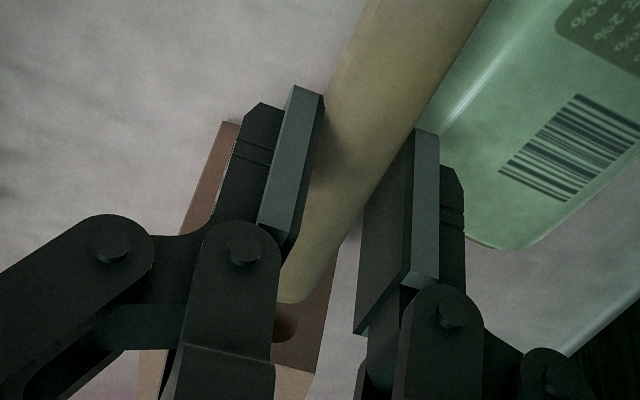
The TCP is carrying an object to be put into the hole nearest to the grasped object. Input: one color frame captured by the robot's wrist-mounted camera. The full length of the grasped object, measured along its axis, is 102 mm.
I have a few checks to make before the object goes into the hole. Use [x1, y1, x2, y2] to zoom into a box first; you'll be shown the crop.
[120, 20, 500, 400]
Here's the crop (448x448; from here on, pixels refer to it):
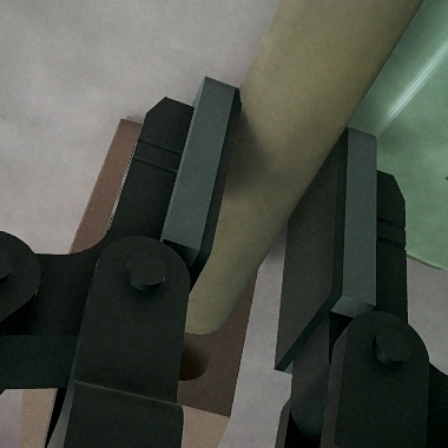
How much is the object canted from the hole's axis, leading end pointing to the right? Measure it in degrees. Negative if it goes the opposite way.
-7
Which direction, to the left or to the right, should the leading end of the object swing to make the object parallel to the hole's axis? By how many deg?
7° right
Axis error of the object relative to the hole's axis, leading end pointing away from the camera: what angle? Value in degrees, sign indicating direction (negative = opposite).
0
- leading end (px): (185, 306)
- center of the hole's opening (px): (169, 351)
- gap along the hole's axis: 18.4 mm
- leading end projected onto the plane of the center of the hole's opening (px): (171, 352)
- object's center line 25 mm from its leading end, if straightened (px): (207, 231)
